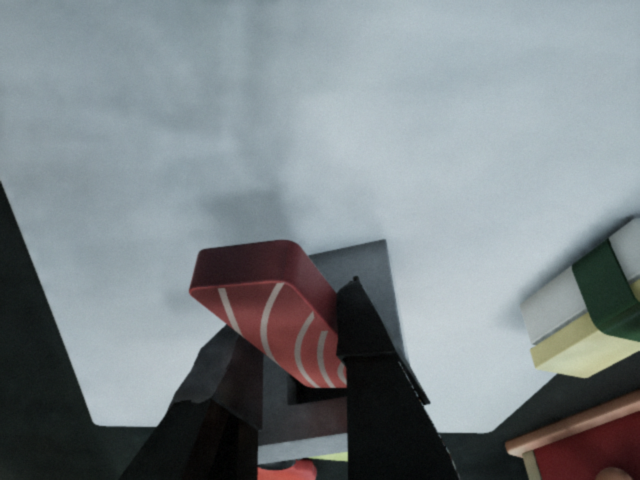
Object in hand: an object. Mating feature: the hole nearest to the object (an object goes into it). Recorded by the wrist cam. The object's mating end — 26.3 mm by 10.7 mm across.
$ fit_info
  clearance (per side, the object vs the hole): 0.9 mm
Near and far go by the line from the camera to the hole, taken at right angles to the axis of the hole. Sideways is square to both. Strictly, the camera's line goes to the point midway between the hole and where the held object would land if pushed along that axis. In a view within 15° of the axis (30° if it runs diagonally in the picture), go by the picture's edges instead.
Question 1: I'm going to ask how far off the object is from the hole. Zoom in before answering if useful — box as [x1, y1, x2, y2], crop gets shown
[170, 150, 500, 480]
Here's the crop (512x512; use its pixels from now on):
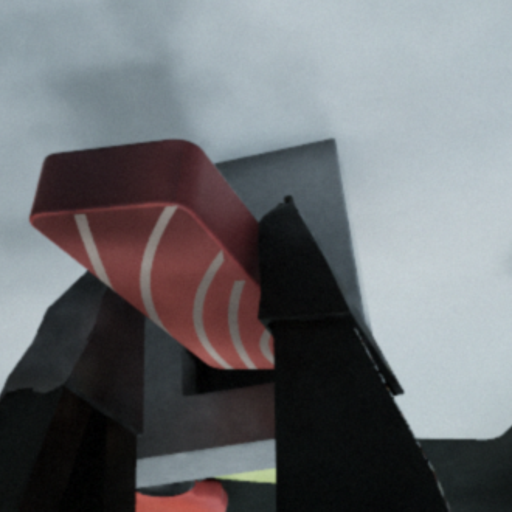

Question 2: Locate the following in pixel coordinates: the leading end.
(273, 345)

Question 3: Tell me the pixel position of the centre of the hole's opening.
(243, 359)

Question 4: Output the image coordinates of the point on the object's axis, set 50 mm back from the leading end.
(177, 248)

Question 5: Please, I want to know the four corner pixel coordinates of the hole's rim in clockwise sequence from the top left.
(181, 344), (303, 322), (309, 376), (182, 397)

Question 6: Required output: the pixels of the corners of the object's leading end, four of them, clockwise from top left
(221, 322), (331, 319), (329, 369), (216, 370)

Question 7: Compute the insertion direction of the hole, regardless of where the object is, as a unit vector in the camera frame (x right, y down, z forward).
[0.27, 0.61, 0.74]

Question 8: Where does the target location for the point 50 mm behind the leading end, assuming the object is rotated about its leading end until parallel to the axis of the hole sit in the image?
(203, 217)

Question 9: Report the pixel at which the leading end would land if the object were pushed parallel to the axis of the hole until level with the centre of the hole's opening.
(278, 354)

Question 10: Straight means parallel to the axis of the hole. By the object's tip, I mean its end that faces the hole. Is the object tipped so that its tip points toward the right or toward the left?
Its tip points toward the right.

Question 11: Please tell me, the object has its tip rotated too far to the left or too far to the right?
Too far to the right.

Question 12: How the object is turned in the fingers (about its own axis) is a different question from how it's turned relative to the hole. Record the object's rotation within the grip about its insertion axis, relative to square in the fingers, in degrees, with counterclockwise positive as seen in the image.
-10.1°

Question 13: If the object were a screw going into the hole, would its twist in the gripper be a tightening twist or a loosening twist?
It would be a tightening twist of 10.1 degrees.

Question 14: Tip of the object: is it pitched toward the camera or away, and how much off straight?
Away, 2.8°

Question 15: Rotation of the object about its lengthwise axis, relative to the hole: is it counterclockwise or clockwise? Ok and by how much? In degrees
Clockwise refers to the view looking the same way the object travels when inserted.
clockwise, 10.7 degrees

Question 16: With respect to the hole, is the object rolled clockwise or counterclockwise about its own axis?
clockwise

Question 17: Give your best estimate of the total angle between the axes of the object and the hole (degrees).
7.9 degrees
